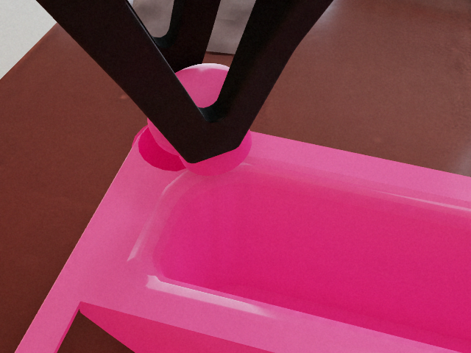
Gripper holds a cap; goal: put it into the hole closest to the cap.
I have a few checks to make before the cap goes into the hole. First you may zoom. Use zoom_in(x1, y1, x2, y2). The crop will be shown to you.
zoom_in(100, 0, 360, 260)
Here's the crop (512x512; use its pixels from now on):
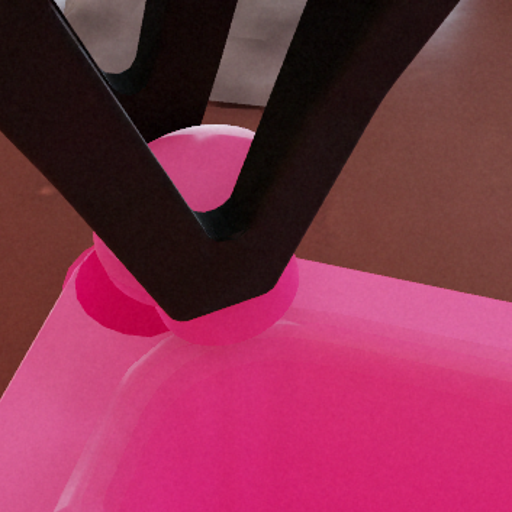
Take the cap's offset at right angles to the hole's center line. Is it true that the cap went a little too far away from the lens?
No
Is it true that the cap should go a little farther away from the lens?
Yes
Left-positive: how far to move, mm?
11.5 mm
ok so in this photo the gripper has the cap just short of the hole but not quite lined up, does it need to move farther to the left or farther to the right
farther to the left
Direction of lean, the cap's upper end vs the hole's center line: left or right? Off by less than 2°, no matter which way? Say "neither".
left
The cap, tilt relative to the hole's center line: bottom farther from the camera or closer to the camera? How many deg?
7° farther
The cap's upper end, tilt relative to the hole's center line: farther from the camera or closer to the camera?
closer
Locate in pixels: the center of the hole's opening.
(152, 282)
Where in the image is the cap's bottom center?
(227, 286)
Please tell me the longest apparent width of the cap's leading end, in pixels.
147
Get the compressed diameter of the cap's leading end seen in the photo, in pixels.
109
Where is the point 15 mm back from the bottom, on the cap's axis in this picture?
(199, 219)
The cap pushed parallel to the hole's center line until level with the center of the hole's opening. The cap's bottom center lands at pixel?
(226, 308)
